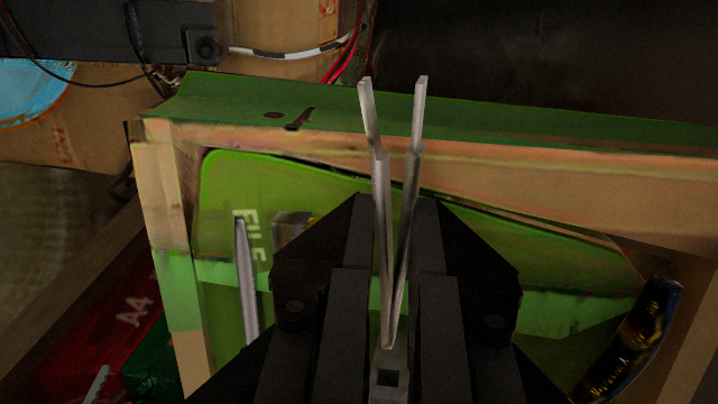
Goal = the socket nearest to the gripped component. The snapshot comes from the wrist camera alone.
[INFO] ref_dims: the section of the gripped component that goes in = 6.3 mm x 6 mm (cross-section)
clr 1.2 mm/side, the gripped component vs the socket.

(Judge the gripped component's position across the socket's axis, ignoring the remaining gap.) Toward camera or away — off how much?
1.5 mm toward the camera.
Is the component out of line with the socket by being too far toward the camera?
Yes
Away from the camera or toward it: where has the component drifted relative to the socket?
Toward it
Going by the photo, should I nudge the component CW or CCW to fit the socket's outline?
Nudge it 10° CCW.
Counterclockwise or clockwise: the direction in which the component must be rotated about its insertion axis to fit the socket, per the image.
counterclockwise
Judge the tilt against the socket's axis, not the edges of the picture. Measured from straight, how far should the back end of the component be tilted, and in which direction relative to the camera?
8°, away from the camera
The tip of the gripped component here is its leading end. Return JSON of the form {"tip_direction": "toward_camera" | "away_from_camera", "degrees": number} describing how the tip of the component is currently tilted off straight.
{"tip_direction": "away_from_camera", "degrees": 8}
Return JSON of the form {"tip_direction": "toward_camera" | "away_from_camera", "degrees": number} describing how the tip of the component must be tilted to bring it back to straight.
{"tip_direction": "toward_camera", "degrees": 8}
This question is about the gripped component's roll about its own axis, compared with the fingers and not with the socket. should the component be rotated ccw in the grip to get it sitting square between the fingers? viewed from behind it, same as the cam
yes
